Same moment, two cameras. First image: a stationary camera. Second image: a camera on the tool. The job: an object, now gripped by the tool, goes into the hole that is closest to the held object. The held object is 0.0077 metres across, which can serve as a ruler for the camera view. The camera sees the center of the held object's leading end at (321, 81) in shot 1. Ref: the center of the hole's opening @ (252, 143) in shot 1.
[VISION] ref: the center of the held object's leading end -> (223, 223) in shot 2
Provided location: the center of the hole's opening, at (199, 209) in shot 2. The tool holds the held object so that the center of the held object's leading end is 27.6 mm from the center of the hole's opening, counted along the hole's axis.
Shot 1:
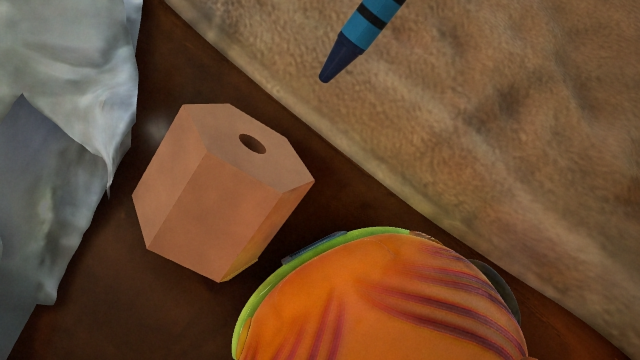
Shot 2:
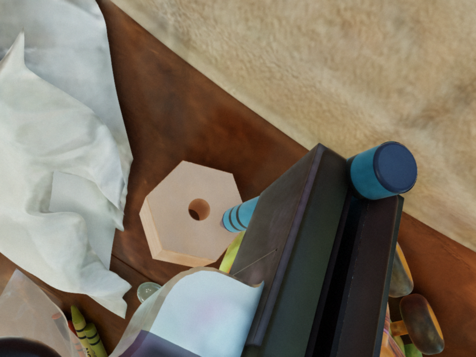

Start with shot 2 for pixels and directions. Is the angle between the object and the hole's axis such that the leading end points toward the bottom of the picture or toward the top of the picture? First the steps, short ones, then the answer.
Leading end at (223, 223)
50 mm back along its center line: (289, 202)
If it were straight, that would be at (282, 183)
The difference has a component of 17.7 px toward the bottom of the picture
At about 4.38 px/mm, that's 17.7 / 4.38 = 4.0 mm
Its tail end leans asin(4.0 / 50) = 5° that way, so its leading end points toward the top of the picture
So: up
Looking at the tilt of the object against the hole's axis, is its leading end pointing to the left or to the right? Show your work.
Leading end at (223, 223)
50 mm back along its center line: (289, 202)
If it were straight, that would be at (282, 183)
The difference has a component of 6.6 px to the right
At about 4.19 px/mm, that's 6.6 / 4.19 = 1.6 mm
Its tail end leans asin(1.6 / 50) = 2° that way, so its leading end points to the left
So: left
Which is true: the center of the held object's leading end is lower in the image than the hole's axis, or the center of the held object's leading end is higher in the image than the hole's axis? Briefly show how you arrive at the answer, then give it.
Leading end at (223, 223), hole at (199, 209)
Gap along the axis ≈ 27.6 mm
Pushed straight in, it lands at (204, 236)
Its miss has a component of 26.4 px toward the bottom of the picture
Scale that way ≈ 2.51 px/mm
Offset = 26.4 / 2.51 = 10.5 mm
So: lower
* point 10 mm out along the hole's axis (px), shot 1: (271, 115)
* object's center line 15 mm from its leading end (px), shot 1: (360, 30)
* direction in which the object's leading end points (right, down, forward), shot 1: [-0.60, 0.68, 0.42]
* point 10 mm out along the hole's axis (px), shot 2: (204, 203)
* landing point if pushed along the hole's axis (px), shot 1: (263, 166)
